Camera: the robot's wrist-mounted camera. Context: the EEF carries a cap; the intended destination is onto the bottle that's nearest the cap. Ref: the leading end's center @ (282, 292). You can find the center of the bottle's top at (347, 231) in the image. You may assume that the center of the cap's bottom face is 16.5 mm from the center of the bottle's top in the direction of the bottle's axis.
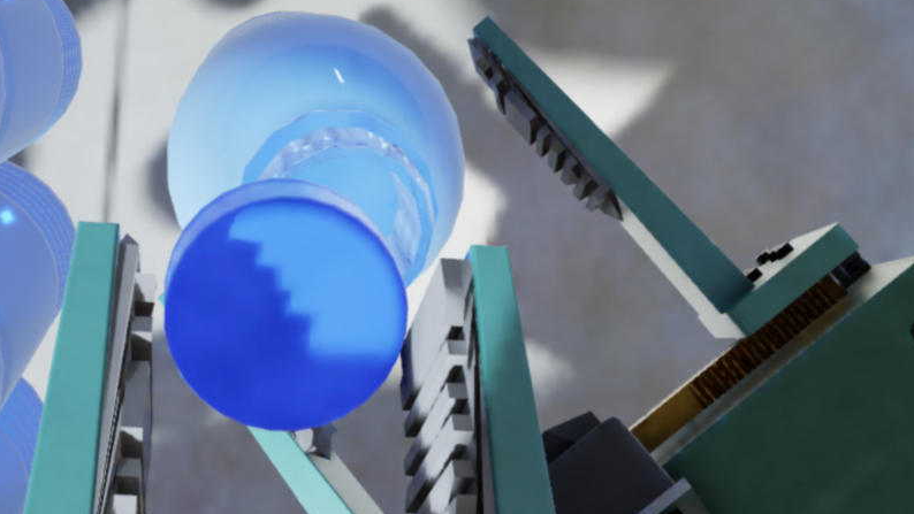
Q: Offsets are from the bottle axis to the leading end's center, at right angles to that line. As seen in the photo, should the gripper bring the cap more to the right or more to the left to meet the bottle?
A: It should bring it more to the right.
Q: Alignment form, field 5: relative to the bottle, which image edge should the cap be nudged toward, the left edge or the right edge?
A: Right edge
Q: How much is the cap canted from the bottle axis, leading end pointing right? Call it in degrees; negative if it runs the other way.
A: -1
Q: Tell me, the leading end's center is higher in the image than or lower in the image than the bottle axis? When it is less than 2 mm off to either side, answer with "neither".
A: lower
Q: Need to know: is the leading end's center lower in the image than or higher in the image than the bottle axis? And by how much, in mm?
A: 4.2 mm lower
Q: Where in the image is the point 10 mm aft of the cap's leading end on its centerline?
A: (287, 312)
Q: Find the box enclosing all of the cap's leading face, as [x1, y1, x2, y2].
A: [165, 178, 395, 400]
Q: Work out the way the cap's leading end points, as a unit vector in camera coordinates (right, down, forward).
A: [-0.15, -0.24, 0.96]
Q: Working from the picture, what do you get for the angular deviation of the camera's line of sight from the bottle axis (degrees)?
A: 13
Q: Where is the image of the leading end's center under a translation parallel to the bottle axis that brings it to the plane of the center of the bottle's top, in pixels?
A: (277, 262)
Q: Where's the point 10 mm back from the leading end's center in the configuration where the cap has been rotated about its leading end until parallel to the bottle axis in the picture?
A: (285, 313)
